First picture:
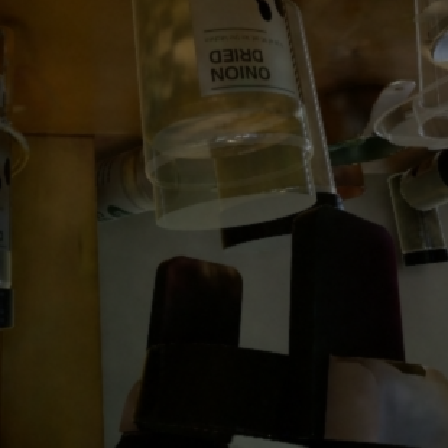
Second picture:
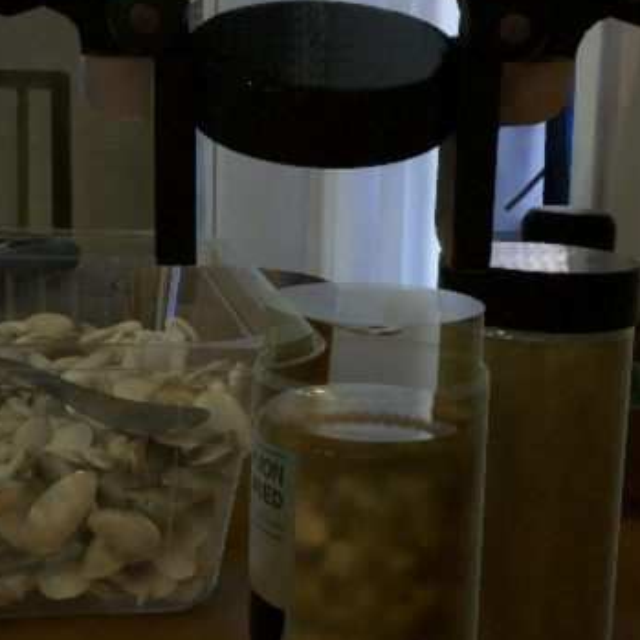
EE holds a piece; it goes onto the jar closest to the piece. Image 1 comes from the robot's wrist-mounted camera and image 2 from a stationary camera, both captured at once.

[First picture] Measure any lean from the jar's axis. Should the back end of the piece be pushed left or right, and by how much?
Right, 16°
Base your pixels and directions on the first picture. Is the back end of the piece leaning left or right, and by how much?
Left, 16°
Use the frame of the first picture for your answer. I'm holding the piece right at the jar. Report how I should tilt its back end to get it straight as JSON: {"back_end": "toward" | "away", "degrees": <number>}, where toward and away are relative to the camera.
{"back_end": "away", "degrees": 13}
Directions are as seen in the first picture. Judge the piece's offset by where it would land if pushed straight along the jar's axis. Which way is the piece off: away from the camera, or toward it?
toward
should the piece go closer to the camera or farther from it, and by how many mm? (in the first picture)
farther from the camera, 14.3 mm
